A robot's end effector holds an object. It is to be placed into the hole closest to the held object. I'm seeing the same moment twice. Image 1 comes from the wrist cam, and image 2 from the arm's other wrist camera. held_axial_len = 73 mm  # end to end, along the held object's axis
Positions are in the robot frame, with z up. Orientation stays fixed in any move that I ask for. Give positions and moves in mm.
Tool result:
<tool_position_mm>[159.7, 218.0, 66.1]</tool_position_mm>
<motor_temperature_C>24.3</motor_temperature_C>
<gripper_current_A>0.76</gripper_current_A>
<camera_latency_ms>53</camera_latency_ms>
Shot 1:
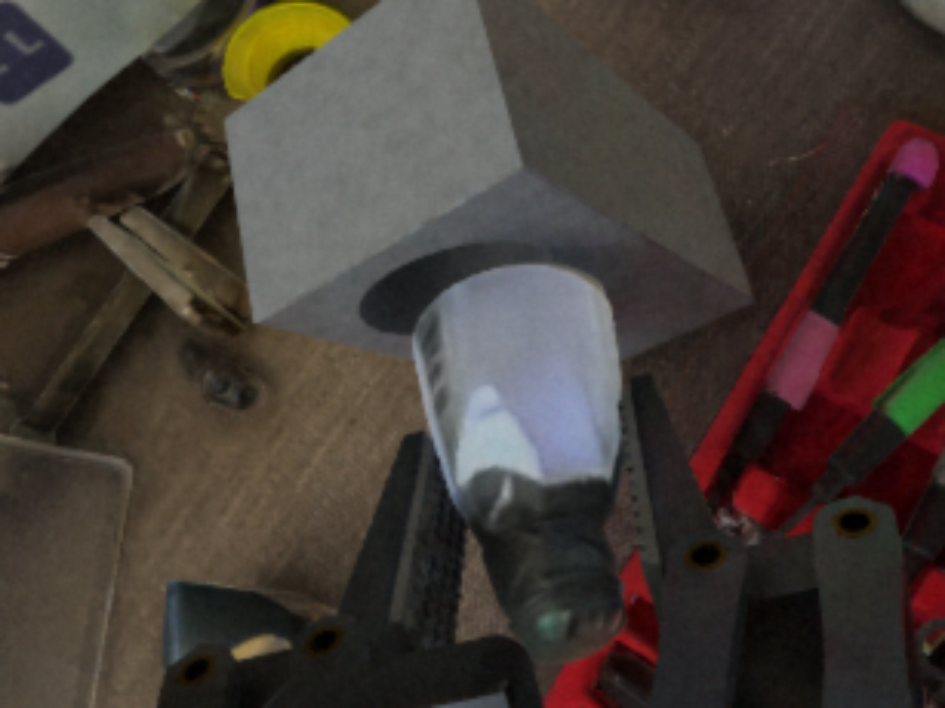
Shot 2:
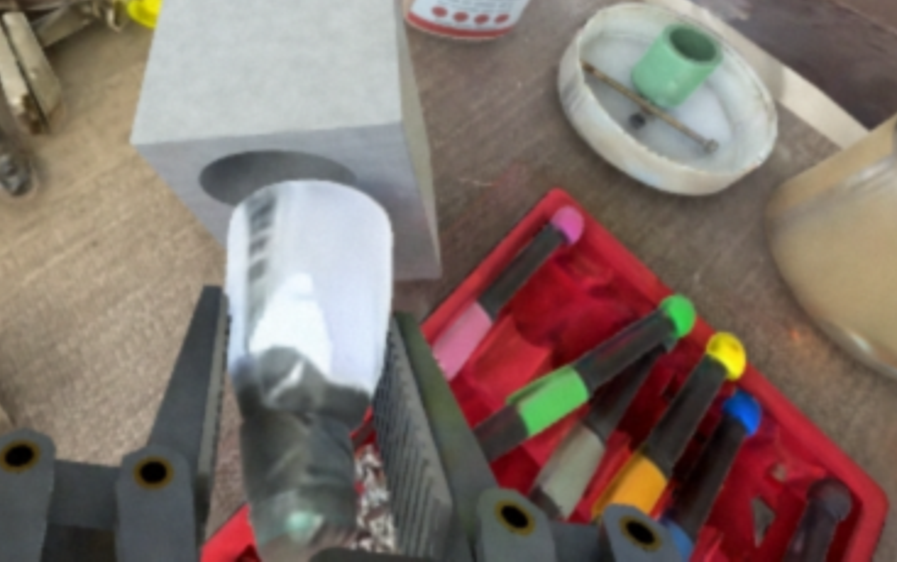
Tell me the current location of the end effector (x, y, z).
[159.7, 218.0, 66.1]
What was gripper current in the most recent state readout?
0.76 A
